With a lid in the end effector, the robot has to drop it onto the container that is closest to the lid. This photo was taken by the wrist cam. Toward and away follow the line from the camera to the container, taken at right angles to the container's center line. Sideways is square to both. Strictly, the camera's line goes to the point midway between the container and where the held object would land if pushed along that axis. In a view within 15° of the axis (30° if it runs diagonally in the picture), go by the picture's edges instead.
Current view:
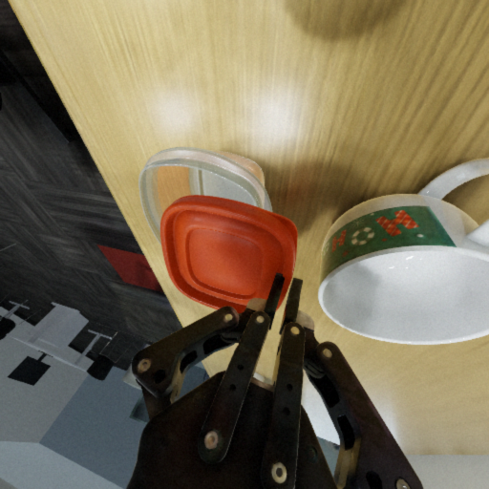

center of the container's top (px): (199, 229)
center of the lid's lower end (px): (228, 259)
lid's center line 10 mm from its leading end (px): (223, 266)
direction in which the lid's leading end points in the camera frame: [0.30, -0.54, 0.79]
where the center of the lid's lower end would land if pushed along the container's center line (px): (232, 250)
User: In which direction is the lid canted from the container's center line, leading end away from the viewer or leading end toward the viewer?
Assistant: away
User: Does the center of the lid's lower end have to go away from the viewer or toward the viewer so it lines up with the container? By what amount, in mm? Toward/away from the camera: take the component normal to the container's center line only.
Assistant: toward, 1.8 mm
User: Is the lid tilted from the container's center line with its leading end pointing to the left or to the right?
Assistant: right
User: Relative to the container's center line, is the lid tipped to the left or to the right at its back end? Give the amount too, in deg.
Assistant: left, 5°
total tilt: 9°
